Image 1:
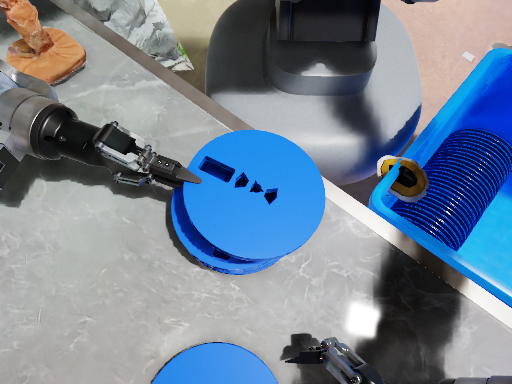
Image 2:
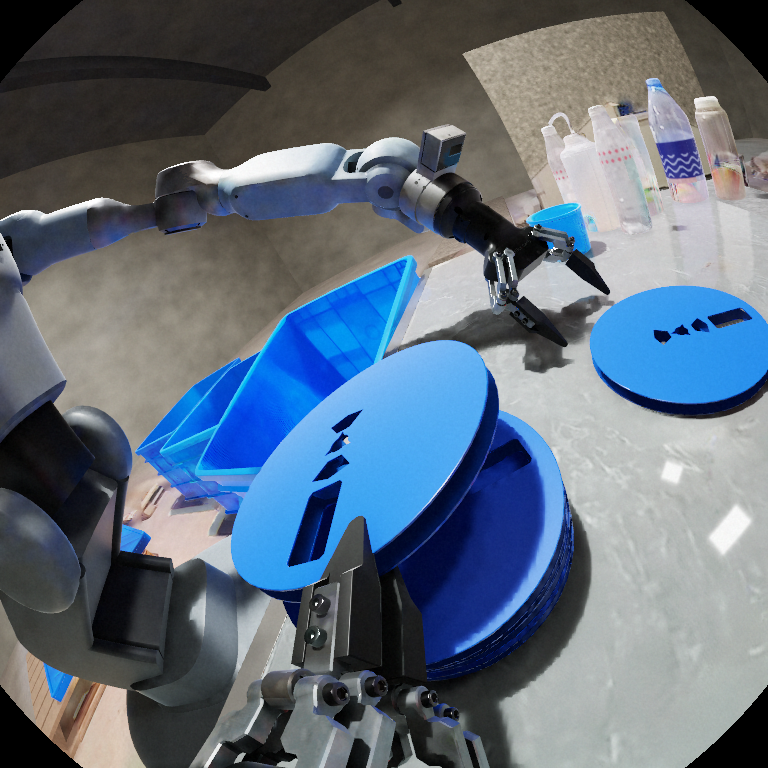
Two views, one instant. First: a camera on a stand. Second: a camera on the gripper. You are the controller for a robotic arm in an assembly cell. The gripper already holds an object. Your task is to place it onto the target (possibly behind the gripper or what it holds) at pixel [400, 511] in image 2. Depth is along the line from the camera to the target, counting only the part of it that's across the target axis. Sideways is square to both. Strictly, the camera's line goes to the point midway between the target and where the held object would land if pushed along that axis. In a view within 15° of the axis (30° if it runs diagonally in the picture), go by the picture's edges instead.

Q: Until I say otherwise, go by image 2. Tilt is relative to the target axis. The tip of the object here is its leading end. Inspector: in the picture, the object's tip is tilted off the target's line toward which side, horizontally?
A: Right
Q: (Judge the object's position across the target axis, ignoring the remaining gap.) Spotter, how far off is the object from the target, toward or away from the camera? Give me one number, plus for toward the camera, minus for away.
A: -25 mm
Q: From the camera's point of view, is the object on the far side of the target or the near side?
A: The far side
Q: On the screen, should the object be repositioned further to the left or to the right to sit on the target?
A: It should be repositioned further to the right.
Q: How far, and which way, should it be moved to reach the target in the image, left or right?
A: 2 mm right
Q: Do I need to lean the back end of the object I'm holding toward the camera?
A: Yes.
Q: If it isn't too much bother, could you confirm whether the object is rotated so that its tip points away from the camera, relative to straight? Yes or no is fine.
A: No
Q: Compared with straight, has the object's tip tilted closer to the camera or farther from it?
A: Closer to the camera.
